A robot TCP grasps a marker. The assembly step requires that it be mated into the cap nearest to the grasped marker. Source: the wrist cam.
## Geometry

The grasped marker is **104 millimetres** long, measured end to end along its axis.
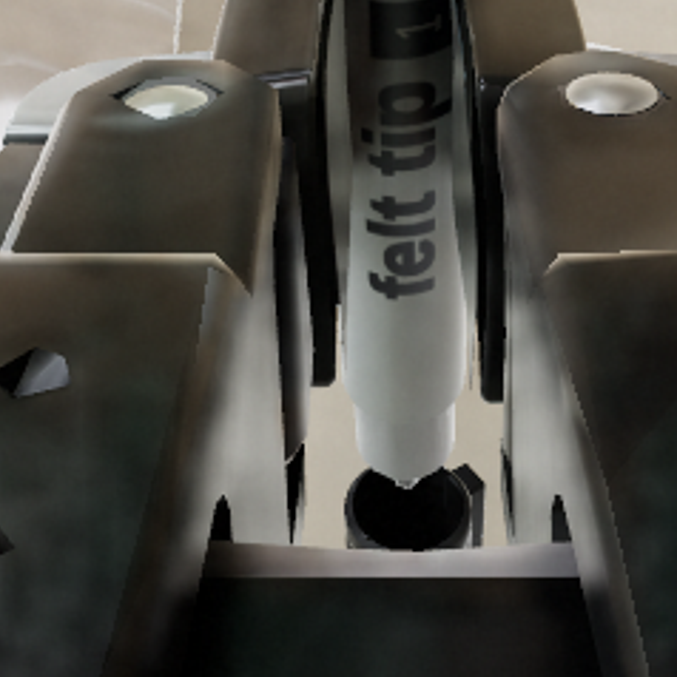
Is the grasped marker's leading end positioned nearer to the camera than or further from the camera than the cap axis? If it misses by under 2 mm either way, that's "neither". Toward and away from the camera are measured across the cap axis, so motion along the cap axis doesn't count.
neither
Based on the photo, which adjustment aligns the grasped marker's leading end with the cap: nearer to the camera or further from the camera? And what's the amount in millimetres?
0 mm
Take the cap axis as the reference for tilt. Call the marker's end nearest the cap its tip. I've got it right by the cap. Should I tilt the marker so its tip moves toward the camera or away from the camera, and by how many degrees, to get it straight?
Tip toward the camera, 7°
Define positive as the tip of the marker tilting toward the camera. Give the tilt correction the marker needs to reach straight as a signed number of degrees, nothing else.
7
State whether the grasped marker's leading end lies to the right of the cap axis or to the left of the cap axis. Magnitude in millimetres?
0 mm
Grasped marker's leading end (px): [406, 481]
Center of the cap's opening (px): [408, 504]
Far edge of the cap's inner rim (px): [407, 458]
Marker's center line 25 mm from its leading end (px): [402, 313]
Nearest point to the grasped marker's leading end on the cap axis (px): [408, 481]
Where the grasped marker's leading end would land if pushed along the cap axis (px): [406, 504]
